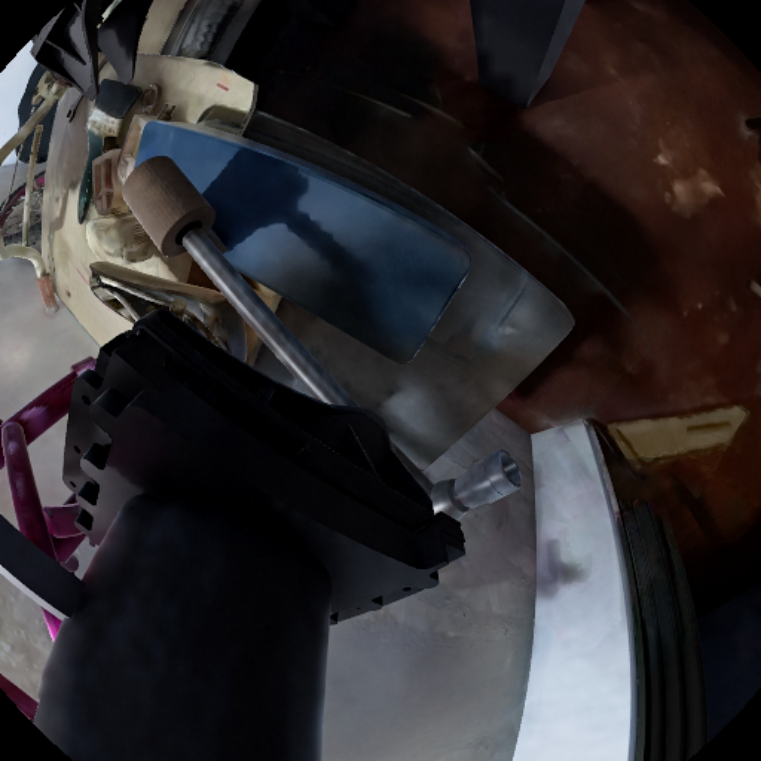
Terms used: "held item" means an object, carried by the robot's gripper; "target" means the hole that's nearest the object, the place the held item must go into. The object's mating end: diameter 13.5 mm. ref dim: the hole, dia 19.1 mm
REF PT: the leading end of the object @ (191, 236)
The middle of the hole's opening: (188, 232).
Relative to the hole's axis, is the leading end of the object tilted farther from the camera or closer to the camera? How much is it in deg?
9° farther
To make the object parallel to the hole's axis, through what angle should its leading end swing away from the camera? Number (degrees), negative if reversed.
-9
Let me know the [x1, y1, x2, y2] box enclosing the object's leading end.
[181, 227, 201, 245]
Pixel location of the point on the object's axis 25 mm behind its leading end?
(213, 263)
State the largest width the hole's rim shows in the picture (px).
34
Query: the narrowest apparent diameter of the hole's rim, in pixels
15
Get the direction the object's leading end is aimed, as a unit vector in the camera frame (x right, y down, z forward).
[-0.68, -0.73, -0.05]
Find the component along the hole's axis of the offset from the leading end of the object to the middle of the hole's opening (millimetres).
1.7
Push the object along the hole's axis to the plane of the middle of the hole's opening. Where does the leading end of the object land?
(189, 234)
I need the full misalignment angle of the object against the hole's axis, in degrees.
9
